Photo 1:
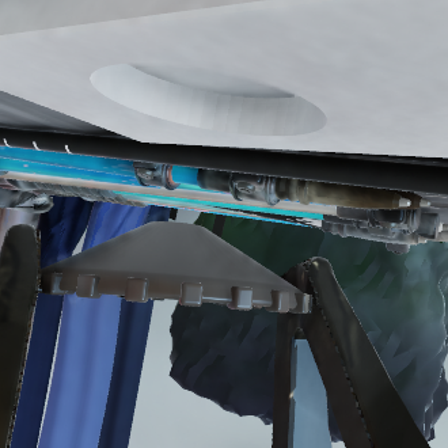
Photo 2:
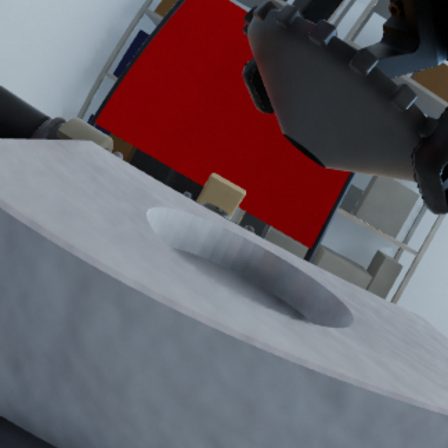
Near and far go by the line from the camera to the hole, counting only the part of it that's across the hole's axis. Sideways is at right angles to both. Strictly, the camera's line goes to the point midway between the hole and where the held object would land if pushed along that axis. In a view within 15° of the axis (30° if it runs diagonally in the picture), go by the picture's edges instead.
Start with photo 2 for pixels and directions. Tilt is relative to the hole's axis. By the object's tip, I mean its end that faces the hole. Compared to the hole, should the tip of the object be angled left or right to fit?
Right.
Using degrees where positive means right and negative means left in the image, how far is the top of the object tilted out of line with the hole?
8°
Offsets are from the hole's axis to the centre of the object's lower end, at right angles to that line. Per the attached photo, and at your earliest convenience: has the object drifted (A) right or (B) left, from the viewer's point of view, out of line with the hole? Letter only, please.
B
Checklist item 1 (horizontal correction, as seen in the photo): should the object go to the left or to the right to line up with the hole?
Right
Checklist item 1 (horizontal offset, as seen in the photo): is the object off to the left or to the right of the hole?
Left
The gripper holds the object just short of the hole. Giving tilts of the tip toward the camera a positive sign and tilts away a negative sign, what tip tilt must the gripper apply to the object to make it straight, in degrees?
-3°
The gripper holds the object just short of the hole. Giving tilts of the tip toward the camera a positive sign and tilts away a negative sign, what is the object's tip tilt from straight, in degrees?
+3°
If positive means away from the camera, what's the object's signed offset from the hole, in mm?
+1.1 mm
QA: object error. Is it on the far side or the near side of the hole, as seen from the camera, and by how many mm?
Far side, 1.1 mm
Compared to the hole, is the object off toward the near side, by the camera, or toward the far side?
Toward the far side, 1.1 mm.
